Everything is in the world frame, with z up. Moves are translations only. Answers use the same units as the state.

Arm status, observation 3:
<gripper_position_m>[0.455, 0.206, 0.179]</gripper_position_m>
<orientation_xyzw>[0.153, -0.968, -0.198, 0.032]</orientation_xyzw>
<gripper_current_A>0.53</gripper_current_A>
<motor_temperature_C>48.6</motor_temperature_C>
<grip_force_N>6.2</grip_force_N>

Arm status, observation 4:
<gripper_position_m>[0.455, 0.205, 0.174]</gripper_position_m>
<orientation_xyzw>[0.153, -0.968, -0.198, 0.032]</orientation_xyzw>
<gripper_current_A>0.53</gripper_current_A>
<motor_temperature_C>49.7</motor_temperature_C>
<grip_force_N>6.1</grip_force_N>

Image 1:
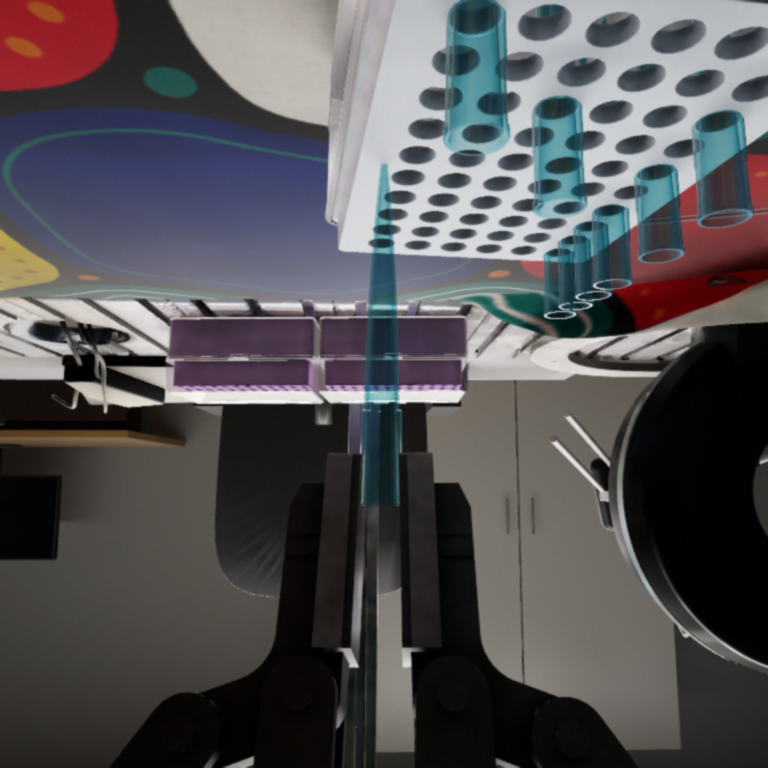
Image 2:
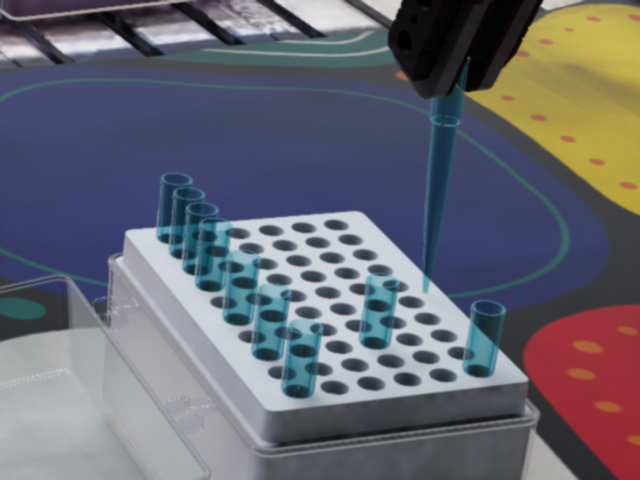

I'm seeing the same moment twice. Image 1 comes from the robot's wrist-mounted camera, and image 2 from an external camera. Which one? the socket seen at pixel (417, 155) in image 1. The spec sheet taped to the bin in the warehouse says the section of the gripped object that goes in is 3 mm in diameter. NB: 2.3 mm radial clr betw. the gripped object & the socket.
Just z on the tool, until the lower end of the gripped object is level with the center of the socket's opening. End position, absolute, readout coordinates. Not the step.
[0.455, 0.205, 0.174]
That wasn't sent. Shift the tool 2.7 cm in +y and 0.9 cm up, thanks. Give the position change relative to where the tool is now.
[0.000, 0.027, 0.009]
